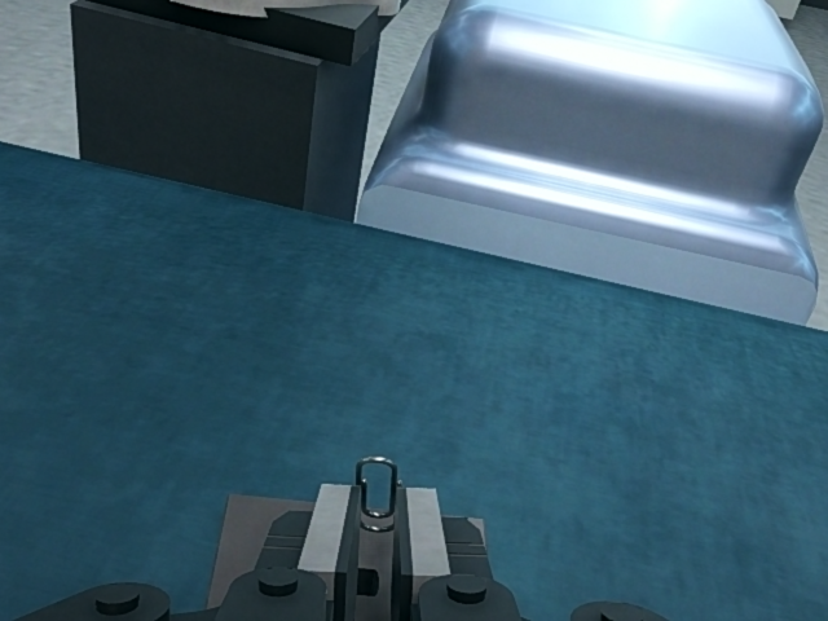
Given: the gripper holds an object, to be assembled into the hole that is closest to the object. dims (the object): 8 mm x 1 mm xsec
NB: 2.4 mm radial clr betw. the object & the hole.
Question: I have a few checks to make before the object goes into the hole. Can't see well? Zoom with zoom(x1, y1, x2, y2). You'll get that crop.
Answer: zoom(260, 341, 540, 621)
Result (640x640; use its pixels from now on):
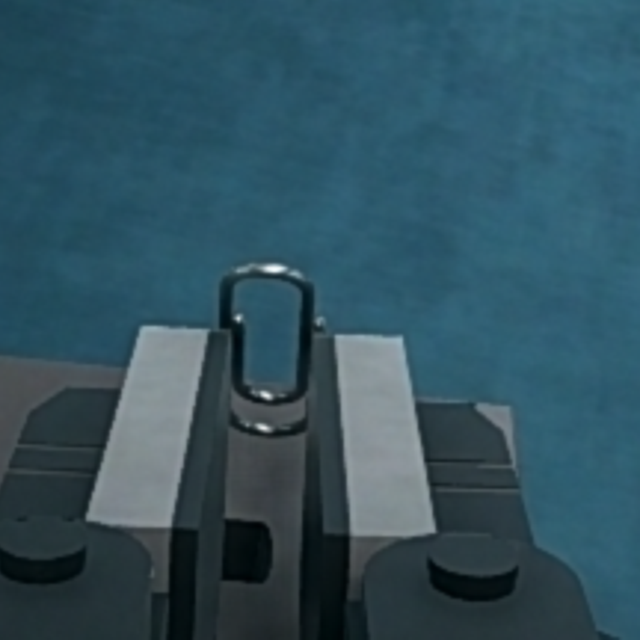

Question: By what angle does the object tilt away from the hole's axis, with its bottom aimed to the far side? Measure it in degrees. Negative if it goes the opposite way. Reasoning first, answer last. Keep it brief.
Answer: Bottom at (268, 433)
20 mm back along its center line: (270, 321)
If it were straight, that would be at (303, 262)
The difference has a component of 55.7 px to the near side
At about 9.6 px/mm, that's 55.7 / 9.6 = 5.8 mm
Its rear end leans asin(5.8 / 20) = 17° that way, so its bottom points to the far side
So: 17

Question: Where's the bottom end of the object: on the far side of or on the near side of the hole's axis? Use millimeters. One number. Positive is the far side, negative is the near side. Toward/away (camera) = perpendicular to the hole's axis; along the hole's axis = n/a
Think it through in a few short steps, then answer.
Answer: Bottom at (268, 433), hole at (192, 546)
Gap along the axis ≈ 3.3 mm
Pushed straight in, it lands at (262, 459)
Its miss has a component of 98.7 px to the far side
Scale that way ≈ 9.99 px/mm
Offset = 98.7 / 9.99 = 9.9 mm
So: 9.9

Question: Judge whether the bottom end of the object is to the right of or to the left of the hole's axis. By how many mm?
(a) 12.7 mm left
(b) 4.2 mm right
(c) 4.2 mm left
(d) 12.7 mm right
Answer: b

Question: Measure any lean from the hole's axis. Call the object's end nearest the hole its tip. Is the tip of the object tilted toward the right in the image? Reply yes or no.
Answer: yes

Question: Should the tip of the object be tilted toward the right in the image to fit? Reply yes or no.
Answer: no

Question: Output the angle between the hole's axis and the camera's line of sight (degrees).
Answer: 37

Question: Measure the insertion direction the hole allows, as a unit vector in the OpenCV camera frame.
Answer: [-0.16, 0.80, 0.58]

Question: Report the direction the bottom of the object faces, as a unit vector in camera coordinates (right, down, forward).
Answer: [-0.04, 0.61, 0.79]
